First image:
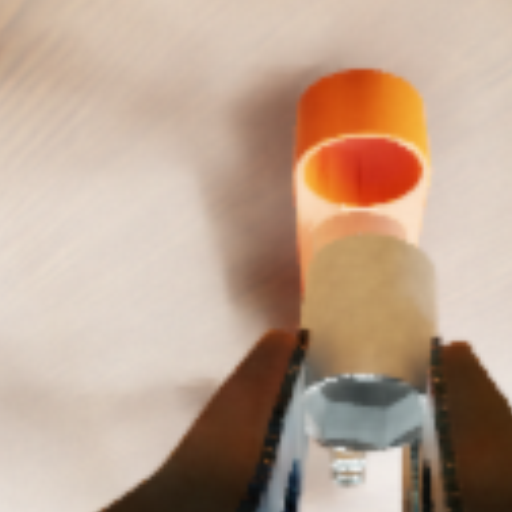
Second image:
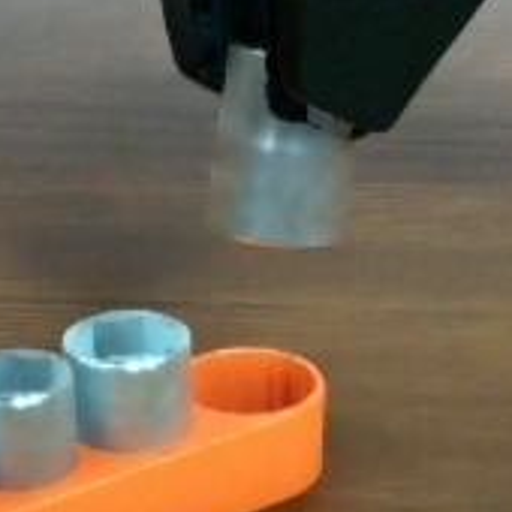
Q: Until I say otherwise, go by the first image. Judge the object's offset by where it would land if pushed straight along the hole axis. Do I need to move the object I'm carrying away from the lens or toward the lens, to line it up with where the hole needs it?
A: I need to move it away from the lens.
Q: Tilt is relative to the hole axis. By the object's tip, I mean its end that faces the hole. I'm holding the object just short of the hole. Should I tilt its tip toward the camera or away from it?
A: Toward the camera.
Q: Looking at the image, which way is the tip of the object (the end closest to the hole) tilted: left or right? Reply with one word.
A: right
